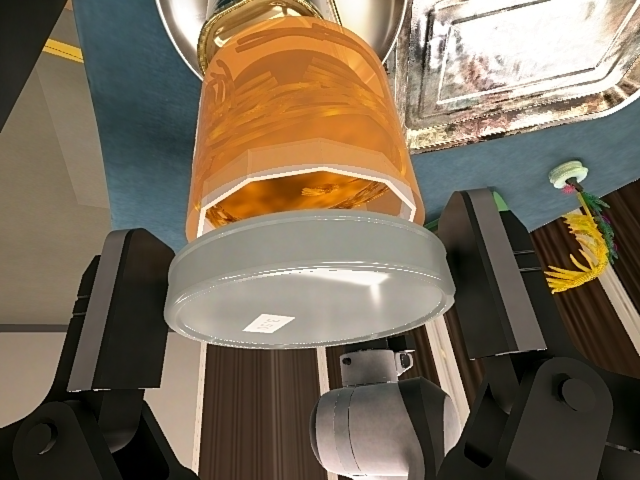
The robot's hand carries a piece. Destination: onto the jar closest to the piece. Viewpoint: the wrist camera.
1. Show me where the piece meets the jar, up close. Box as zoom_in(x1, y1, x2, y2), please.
zoom_in(80, 20, 470, 410)
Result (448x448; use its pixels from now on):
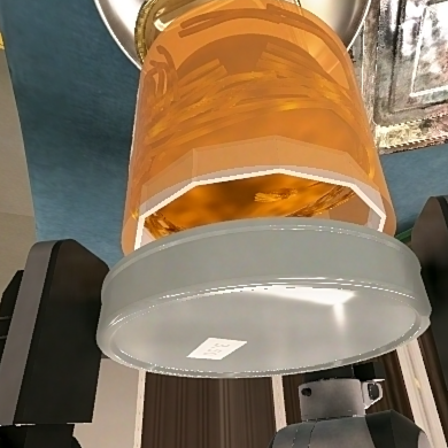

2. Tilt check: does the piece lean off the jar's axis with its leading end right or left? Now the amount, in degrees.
Right, 1 degree

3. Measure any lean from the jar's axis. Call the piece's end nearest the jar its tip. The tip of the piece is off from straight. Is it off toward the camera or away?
away

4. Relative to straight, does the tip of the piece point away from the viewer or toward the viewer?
away

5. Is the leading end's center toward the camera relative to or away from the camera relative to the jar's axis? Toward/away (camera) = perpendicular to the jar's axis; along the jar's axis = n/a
Toward

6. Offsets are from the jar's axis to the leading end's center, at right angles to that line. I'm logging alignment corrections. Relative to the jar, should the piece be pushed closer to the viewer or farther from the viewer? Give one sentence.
It should be pushed farther from the viewer.
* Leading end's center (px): [265, 302]
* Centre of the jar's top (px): [262, 250]
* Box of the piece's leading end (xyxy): [103, 216, 420, 343]
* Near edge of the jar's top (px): [255, 170]
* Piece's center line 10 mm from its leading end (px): [267, 336]
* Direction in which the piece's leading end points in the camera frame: [-0.08, -0.87, 0.49]
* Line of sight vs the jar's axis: 62 degrees
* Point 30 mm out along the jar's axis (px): [270, 344]

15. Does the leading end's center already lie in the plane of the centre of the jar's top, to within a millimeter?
No
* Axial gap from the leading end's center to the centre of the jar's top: 18.7 mm
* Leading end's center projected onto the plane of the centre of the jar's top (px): [260, 244]
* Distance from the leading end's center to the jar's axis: 3.9 mm
